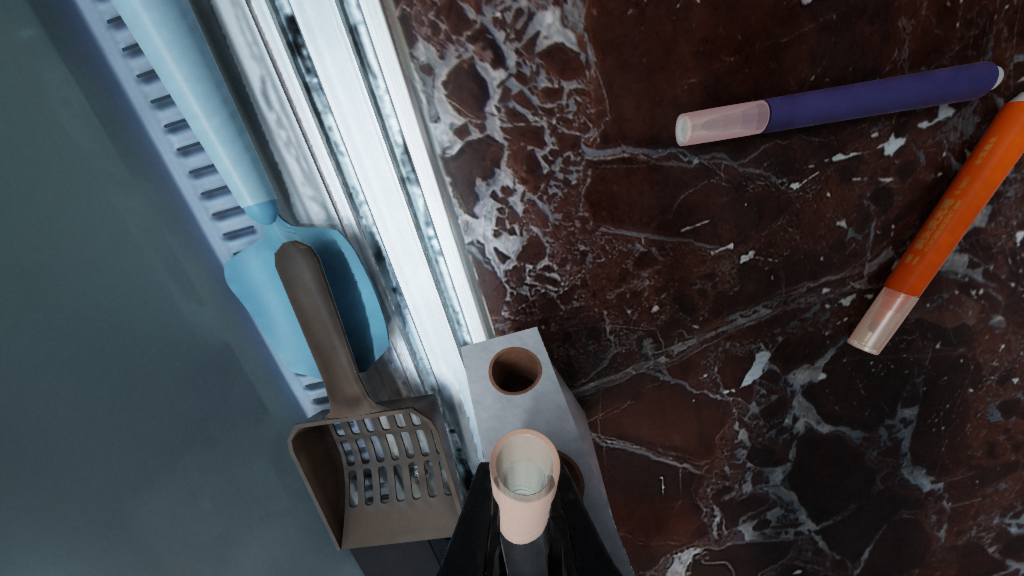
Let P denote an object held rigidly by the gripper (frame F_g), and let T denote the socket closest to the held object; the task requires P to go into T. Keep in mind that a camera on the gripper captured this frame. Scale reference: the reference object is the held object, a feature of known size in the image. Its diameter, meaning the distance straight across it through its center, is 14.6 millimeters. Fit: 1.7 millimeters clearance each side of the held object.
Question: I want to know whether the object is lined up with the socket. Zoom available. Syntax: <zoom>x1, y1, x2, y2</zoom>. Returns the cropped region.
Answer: <zoom>400, 356, 620, 576</zoom>
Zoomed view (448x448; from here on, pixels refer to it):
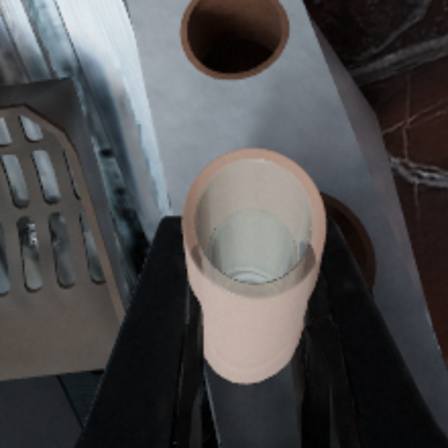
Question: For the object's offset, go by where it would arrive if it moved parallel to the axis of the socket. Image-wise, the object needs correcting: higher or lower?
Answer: Higher
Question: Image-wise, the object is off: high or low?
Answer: Low
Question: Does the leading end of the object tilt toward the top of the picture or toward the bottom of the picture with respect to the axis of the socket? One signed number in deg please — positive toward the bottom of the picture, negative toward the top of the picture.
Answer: 5
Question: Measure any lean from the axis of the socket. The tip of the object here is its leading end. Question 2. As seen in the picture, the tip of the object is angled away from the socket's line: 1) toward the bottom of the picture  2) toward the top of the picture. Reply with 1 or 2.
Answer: 1
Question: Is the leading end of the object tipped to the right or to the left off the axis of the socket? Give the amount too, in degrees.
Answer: 4 deg left
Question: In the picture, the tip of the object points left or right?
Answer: left
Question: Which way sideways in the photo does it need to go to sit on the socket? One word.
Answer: right
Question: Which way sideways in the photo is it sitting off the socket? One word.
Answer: left
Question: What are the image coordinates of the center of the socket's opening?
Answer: [305, 259]
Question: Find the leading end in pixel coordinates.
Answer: [248, 319]
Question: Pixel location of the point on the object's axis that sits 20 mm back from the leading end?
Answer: [251, 270]
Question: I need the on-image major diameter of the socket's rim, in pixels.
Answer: 134
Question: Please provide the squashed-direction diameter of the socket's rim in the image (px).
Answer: 119
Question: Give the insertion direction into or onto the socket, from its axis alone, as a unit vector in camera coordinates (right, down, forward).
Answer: [0.07, 0.66, 0.75]
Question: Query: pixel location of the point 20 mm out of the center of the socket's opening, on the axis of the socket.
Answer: [307, 221]
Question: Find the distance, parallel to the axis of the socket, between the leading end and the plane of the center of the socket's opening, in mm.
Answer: Hard to tell when looking along the axis: roughly 0 to 13 mm. A look from the side would settle it.
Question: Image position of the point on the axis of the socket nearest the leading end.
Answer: [306, 242]
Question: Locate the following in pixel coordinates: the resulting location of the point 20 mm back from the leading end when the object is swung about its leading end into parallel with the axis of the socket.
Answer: [240, 286]
